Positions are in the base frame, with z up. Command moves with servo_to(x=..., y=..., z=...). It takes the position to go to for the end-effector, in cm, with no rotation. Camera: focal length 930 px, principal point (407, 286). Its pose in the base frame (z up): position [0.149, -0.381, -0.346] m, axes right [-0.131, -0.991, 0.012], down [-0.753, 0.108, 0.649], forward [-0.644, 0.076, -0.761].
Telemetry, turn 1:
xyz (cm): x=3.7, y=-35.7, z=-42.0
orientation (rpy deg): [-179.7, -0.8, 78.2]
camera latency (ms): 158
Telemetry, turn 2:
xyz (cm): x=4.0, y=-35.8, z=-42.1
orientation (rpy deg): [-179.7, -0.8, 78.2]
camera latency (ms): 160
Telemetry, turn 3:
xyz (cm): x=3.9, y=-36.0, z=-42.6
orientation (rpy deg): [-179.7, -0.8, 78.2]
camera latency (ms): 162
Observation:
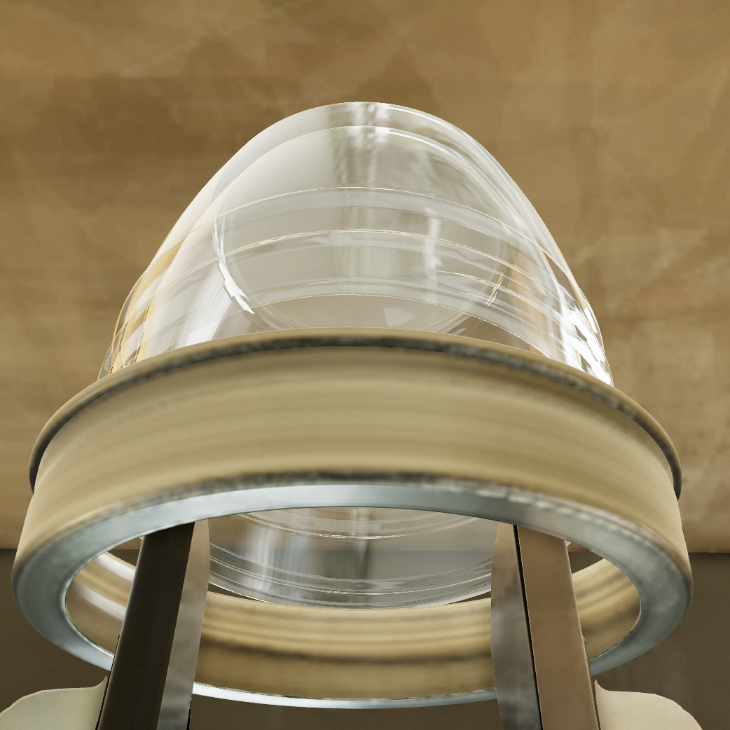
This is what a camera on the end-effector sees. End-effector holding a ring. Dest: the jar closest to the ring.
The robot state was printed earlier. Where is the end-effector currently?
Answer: x=3.9, y=-36.0, z=-42.6
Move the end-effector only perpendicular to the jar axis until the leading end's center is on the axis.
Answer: servo_to(x=2.8, y=-35.7, z=-42.6)
